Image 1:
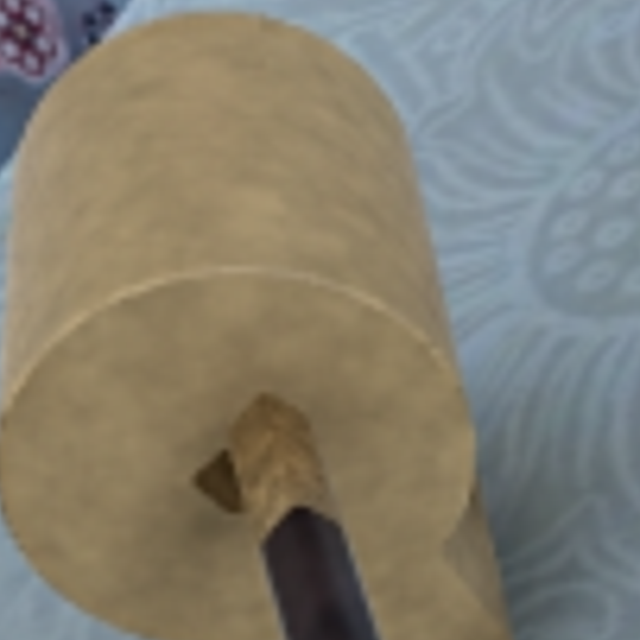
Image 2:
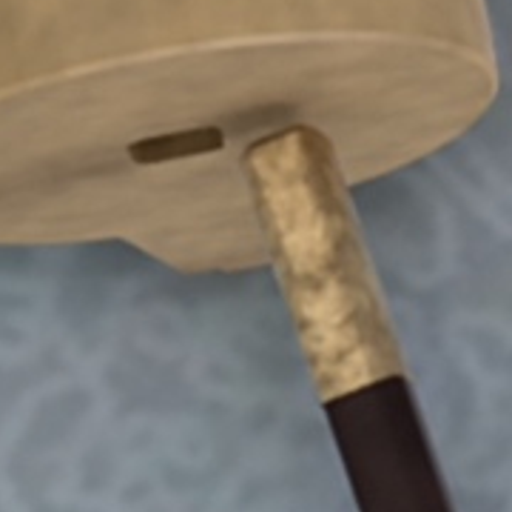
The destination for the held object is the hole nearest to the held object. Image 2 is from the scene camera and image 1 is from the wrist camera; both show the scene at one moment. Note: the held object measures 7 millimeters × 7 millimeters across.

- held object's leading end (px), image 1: (266, 424)
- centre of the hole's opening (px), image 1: (236, 479)
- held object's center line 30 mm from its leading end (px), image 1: (317, 589)
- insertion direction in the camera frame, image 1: [-0.07, -0.73, 0.68]
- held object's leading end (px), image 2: (280, 140)
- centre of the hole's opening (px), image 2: (177, 145)
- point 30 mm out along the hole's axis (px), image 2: (241, 507)
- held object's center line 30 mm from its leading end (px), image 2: (400, 490)
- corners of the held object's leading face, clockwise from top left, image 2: (228, 147), (309, 114), (332, 132), (252, 165)
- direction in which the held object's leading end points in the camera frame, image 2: [-0.31, -0.92, 0.24]
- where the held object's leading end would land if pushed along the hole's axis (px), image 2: (275, 110)
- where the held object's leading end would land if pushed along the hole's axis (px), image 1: (265, 409)
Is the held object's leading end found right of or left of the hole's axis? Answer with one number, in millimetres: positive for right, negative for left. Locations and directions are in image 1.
+4
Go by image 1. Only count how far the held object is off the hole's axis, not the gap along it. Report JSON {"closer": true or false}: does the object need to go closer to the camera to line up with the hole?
{"closer": false}
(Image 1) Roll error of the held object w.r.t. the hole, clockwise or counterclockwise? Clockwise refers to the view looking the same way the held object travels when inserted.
counterclockwise
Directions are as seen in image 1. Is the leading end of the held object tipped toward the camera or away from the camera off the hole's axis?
away
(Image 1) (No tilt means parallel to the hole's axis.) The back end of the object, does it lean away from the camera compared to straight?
No
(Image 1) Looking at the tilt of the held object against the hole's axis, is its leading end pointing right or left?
left
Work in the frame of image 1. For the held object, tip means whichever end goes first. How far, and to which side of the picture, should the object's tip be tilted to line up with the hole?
6° to the right
